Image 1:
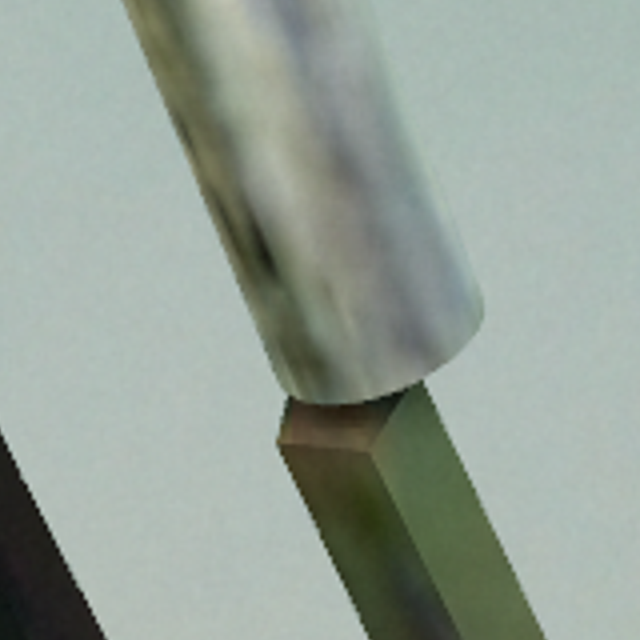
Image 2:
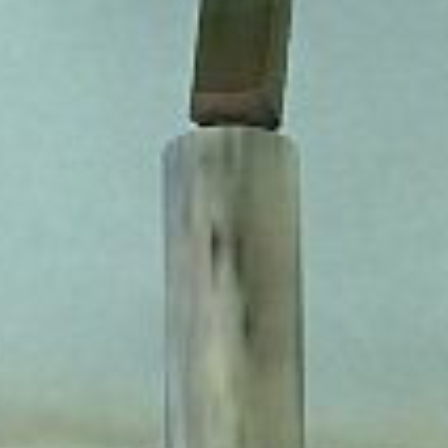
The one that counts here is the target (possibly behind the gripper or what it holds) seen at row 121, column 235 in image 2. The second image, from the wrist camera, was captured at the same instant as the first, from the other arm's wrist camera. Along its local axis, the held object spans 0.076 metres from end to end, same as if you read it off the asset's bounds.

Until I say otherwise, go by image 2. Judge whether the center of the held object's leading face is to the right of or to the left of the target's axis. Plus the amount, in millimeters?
left, 0.2 mm

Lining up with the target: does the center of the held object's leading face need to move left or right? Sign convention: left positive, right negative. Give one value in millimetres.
-0.2

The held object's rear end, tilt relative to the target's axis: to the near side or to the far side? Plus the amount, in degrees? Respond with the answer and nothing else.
far side, 6.5 degrees

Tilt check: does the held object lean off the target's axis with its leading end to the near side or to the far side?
near side

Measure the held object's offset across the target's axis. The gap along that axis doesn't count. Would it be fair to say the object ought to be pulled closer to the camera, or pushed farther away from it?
pulled
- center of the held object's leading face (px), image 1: x=379, y=338
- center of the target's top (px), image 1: x=340, y=395
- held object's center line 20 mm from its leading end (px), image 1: x=261, y=39
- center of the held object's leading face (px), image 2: x=231, y=156
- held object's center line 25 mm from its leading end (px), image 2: x=235, y=431
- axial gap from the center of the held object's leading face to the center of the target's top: 1.1 mm
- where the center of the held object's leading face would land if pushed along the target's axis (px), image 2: x=232, y=144
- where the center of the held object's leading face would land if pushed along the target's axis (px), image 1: x=386, y=352
